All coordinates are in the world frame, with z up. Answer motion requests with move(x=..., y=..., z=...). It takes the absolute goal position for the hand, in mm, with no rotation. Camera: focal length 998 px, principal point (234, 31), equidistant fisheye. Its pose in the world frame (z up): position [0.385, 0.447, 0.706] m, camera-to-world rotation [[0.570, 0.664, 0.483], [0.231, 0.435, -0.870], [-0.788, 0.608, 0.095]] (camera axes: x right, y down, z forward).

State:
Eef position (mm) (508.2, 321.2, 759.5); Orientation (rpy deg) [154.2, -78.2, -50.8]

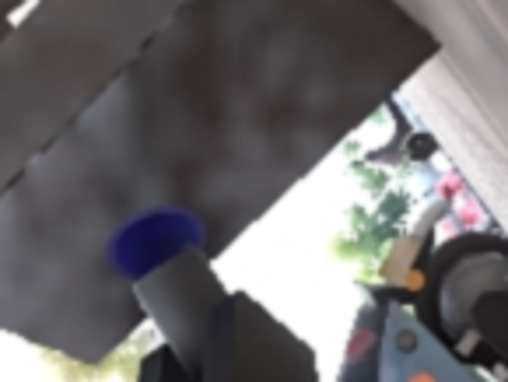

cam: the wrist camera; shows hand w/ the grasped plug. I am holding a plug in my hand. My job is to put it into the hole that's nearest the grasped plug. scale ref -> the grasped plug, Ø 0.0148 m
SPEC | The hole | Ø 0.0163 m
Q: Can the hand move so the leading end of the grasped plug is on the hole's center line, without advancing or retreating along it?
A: move(x=506.8, y=321.4, z=758.7)
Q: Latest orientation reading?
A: [154.2, -78.2, -50.8]
